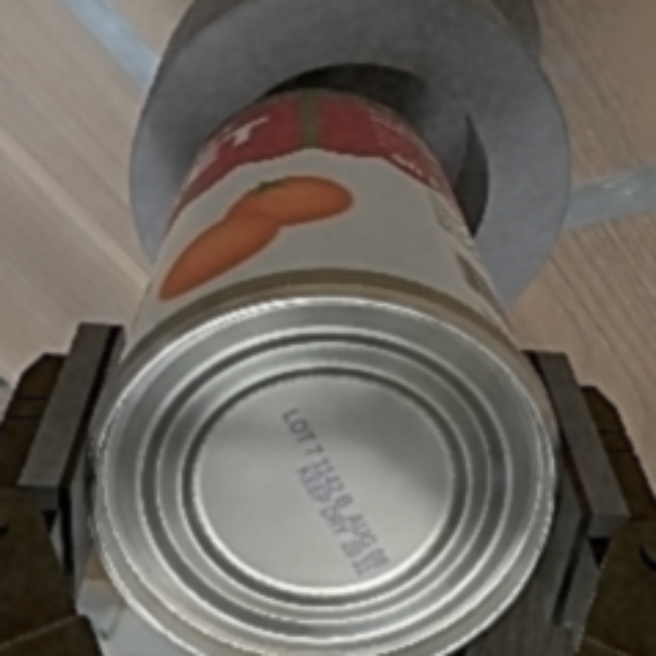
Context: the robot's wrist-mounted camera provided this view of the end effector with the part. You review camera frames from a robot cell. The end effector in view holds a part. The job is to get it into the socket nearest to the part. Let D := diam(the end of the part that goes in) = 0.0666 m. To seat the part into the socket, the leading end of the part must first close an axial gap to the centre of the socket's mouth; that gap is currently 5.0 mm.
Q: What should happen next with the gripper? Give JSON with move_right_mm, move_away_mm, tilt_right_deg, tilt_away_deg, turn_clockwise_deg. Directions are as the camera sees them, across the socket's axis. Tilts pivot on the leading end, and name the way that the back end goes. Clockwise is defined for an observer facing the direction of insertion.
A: {"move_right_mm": 9.6, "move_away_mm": -3.7, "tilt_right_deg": 0, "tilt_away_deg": 7, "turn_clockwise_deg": 0}
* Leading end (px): (315, 221)
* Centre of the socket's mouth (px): (352, 194)
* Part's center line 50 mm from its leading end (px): (319, 322)
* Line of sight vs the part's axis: 23°
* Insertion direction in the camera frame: [-0.05, -0.43, 0.90]
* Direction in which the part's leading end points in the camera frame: [-0.03, -0.33, 0.94]
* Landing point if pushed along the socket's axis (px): (315, 211)
